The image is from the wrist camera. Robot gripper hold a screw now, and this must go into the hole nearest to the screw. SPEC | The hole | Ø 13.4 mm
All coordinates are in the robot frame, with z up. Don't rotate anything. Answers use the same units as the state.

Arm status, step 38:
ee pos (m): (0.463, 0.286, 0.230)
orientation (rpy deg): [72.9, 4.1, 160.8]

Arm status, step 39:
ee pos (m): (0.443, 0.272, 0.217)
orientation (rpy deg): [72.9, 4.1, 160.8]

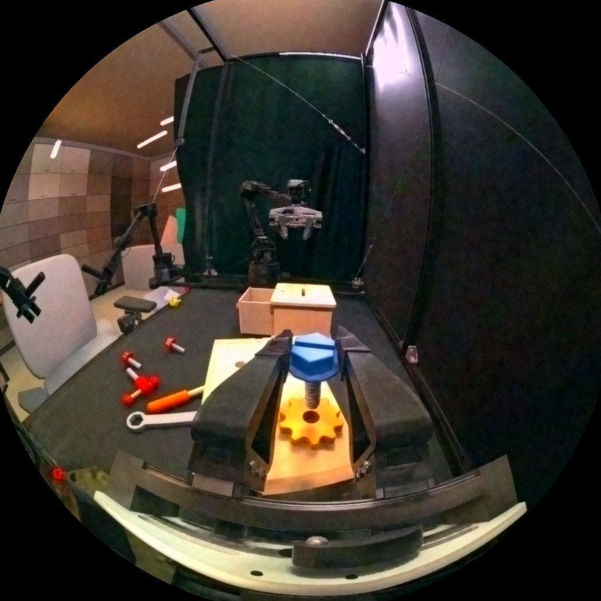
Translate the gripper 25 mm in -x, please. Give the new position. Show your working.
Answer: Now at (0.443, 0.272, 0.217)
Move by (-0.025, 0.000, 0.000)
x: 0.443 - 0.025 = 0.418
y: 0.272 + 0.000 = 0.272
z: 0.217 + 0.000 = 0.217
Answer: (0.418, 0.272, 0.217)
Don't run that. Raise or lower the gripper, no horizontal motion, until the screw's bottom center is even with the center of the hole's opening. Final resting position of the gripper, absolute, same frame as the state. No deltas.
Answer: (0.443, 0.272, 0.200)
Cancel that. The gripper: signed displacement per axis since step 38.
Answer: (-0.020, -0.014, -0.013)
